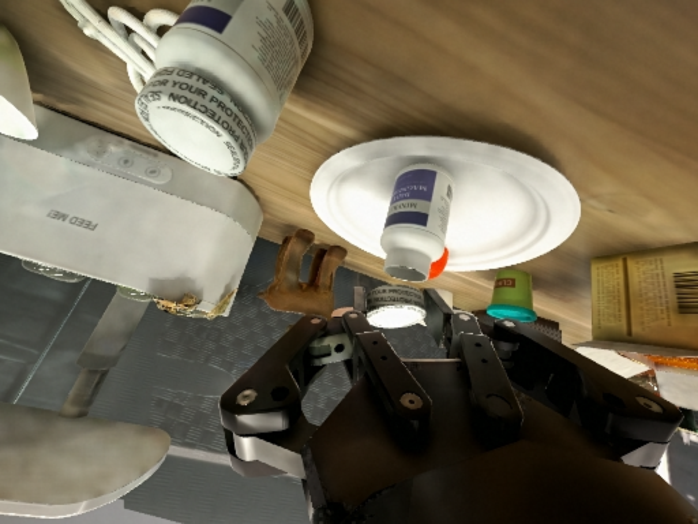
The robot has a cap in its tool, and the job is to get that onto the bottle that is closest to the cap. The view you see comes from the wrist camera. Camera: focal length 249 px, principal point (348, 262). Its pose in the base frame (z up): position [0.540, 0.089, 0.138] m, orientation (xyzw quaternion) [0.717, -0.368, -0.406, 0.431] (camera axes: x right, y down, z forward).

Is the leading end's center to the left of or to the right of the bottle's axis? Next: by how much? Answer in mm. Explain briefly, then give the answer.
Leading end at (392, 297), bottle at (405, 274)
Gap along the axis ≈ 18.7 mm
Pushed straight on, it lands at (398, 271)
Its miss has a component of 7.2 px left
Scale that way ≈ 1.44 px/mm
Offset = 7.2 / 1.44 = 5.0 mm
Answer: Left, 5.0 mm
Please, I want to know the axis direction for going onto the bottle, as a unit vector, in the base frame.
[0.00, 0.00, -1.00]
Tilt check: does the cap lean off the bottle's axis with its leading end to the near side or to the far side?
Far side
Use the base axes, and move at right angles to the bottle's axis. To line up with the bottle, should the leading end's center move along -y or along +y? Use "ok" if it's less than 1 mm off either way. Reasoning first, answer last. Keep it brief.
Move right ≈ 5.0 mm, along [0.54, -0.84, 0.00]
Move to the far side ≈ 2.9 mm, along [-0.84, -0.54, 0.00]
y: 5.0 × -0.84 + 2.9 × -0.54 = -5.8 mm
Answer: -y
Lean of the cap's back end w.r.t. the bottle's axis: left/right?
Right
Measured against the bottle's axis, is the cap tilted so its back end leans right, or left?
Right
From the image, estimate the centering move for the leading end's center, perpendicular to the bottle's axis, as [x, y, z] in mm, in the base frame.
[0.2, -5.8, 0.0]
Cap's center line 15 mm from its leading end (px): (395, 317)
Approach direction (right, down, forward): [0.27, -0.92, 0.30]
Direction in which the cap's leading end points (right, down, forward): [-0.01, -0.83, 0.56]
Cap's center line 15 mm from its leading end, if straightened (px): (388, 318)
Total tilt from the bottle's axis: 22°
